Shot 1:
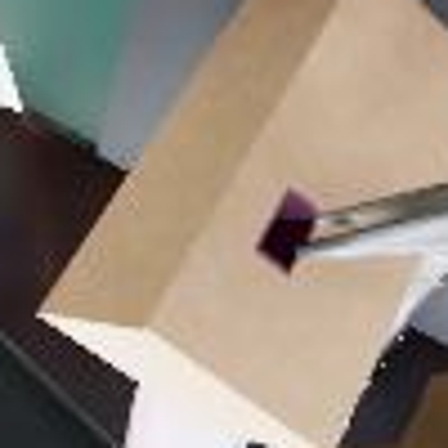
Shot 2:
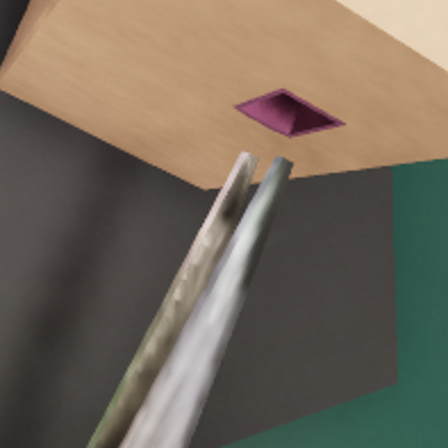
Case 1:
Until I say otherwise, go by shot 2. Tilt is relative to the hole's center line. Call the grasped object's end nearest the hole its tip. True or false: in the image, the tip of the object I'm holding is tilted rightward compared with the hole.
True

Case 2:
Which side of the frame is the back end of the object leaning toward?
Left

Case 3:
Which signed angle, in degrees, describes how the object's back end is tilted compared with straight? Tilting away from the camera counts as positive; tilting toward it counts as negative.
+6.1°

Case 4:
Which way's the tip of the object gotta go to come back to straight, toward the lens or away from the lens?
Away

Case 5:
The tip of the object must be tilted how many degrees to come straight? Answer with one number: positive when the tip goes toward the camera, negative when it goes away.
-6.1°
